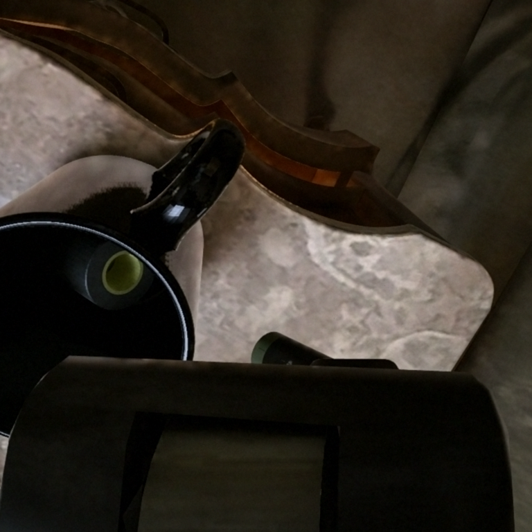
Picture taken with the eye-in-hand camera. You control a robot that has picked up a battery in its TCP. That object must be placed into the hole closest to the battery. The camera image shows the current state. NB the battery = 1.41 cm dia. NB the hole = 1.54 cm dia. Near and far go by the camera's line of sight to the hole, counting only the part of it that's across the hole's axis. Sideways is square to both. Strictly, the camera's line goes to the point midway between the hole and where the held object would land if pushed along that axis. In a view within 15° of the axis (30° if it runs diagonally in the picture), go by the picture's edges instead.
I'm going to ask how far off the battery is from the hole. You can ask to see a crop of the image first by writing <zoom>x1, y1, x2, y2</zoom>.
<zoom>40, 50, 370, 380</zoom>
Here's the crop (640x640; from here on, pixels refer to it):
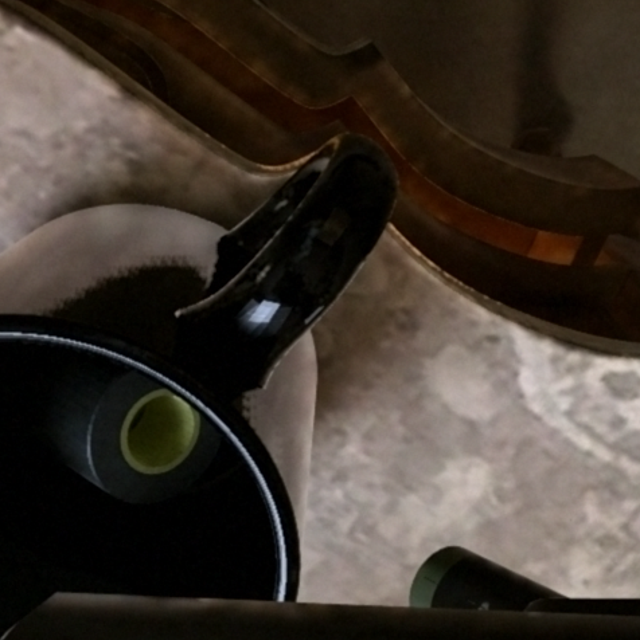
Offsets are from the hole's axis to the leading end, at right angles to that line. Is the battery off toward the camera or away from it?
away
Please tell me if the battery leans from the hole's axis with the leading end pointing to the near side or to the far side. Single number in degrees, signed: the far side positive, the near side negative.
9
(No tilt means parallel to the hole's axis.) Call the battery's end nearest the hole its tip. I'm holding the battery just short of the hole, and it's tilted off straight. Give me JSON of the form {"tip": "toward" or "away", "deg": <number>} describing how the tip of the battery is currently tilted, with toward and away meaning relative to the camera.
{"tip": "away", "deg": 9}
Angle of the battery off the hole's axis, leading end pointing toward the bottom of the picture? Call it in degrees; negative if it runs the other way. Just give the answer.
1
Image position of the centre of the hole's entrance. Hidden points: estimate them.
(161, 431)
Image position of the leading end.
(437, 584)
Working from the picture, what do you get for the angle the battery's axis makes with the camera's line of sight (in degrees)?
47 degrees
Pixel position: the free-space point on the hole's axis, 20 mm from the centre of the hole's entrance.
(219, 464)
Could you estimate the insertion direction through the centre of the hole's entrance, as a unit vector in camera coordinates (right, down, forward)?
[-0.73, -0.30, 0.62]
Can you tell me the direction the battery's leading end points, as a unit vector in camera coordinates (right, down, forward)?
[-0.65, -0.22, 0.73]
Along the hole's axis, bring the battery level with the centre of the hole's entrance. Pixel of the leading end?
(174, 438)
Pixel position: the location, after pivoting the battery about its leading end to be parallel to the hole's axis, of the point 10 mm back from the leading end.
(485, 611)
